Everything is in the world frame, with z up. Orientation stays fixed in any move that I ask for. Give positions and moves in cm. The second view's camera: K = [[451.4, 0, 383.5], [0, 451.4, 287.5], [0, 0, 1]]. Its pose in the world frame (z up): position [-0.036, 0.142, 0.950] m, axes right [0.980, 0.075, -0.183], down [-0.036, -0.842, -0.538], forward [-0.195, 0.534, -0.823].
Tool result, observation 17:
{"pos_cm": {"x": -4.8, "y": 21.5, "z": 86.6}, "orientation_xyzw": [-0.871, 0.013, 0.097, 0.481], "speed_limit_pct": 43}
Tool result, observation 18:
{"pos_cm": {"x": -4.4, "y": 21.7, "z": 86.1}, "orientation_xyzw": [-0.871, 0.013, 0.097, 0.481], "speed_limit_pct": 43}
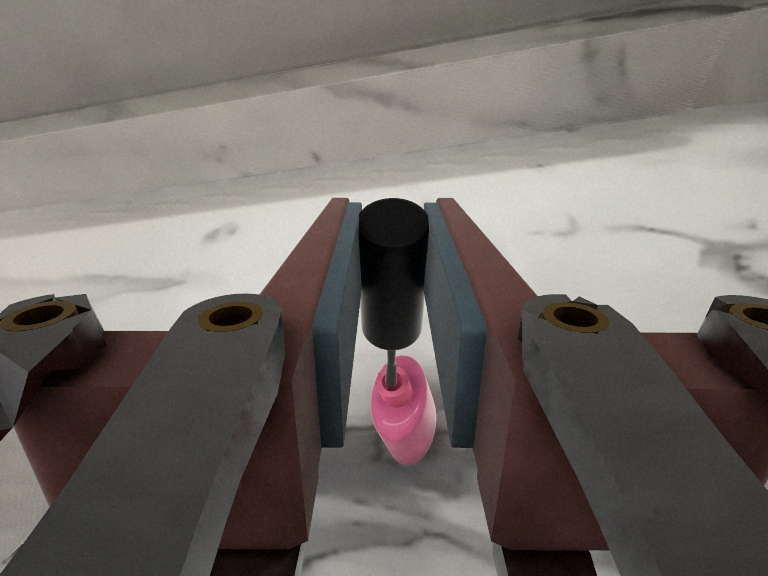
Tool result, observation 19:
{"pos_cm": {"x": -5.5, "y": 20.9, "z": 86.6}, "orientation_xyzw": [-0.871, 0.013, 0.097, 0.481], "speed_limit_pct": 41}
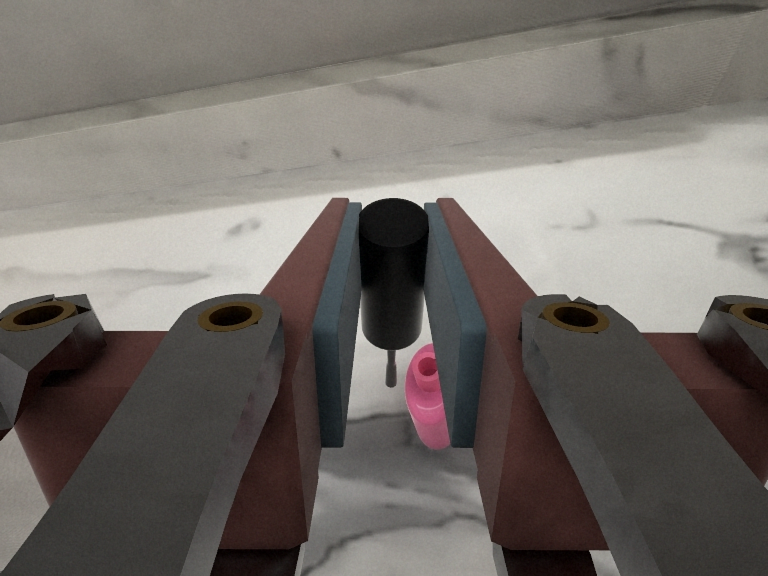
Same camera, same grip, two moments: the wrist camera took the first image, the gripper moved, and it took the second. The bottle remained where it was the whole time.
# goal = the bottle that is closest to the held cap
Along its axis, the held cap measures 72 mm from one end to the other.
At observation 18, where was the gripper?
{"x": -4.4, "y": 21.7, "z": 86.1}
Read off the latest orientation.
[-0.871, 0.013, 0.097, 0.481]
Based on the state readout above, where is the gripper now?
{"x": -5.5, "y": 20.9, "z": 86.6}
